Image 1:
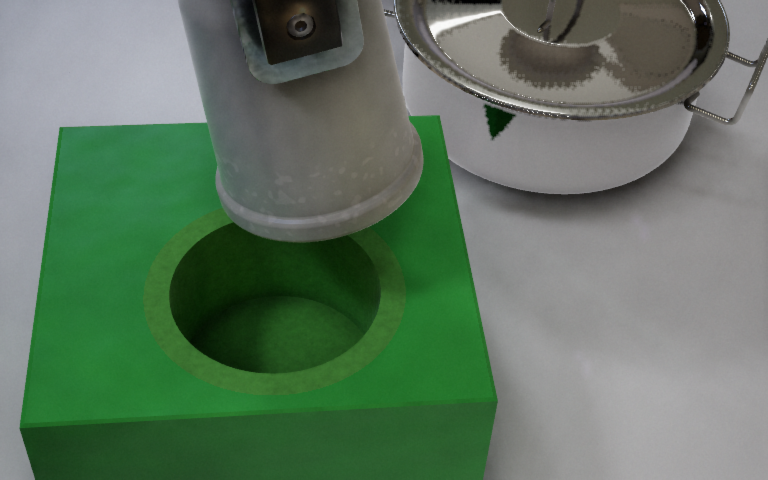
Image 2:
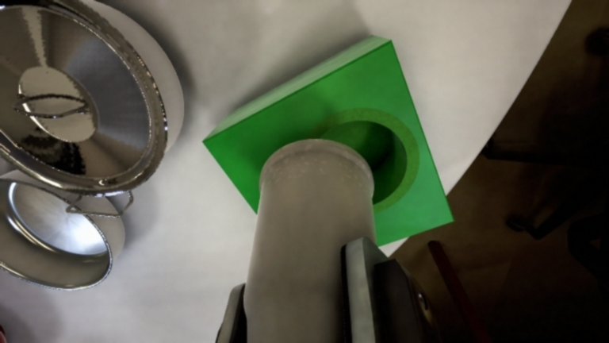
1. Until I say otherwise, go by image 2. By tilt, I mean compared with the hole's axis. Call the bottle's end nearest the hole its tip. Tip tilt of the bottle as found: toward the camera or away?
As found, the tip is tilted 12° toward the camera.

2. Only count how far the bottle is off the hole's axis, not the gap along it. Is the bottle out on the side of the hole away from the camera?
No

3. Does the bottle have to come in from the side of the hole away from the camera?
No

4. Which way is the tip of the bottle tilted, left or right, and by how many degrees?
Right, 3 degrees

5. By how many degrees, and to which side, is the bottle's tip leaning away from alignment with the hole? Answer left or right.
3 degrees, right

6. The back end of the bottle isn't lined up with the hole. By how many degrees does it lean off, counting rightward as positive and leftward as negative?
-3°

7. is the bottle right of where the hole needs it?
no

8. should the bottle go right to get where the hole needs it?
yes

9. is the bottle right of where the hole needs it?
no
